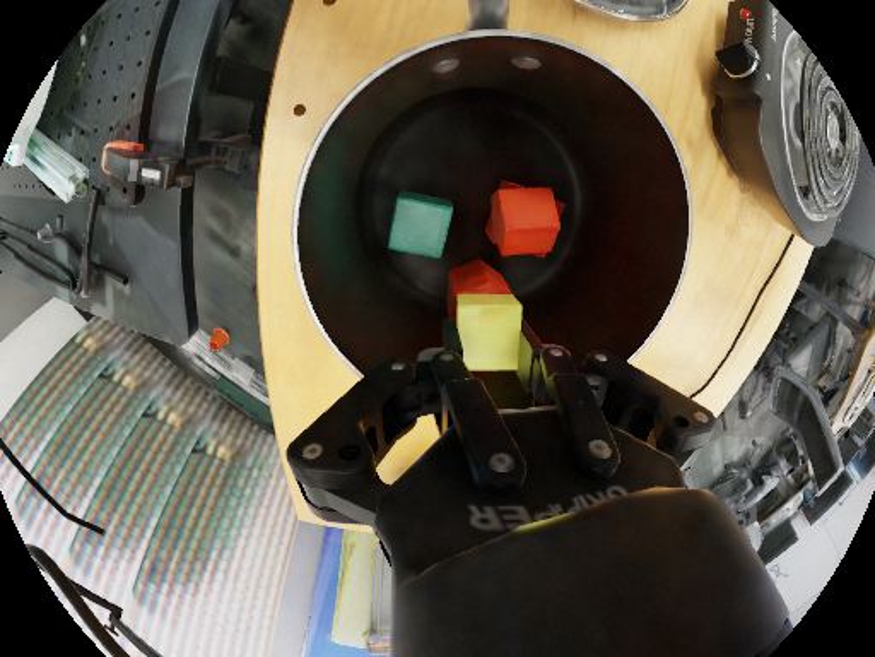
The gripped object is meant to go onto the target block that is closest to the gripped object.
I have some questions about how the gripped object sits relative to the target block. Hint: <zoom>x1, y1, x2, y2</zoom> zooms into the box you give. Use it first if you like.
<zoom>380, 170, 560, 350</zoom>
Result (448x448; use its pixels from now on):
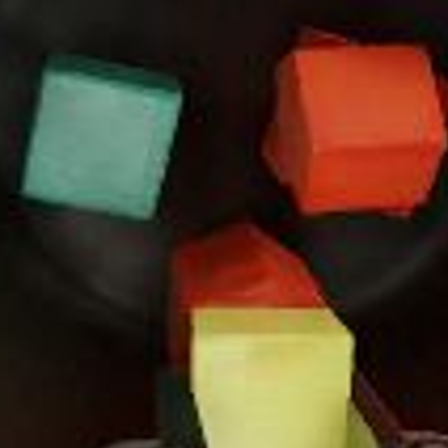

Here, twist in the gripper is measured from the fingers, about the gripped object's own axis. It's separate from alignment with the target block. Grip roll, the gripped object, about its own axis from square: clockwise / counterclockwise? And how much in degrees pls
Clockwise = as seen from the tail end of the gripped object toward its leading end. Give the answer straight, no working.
counterclockwise, 1 degree

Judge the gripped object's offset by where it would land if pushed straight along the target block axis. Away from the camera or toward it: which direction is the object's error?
Toward the camera.

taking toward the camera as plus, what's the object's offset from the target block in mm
+2.7 mm

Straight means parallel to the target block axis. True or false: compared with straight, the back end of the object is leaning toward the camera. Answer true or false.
true

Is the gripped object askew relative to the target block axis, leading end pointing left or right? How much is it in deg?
0 degrees
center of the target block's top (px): (256, 359)
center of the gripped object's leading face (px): (259, 379)
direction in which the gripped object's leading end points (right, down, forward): [0.06, -0.29, 0.96]
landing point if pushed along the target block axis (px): (251, 350)
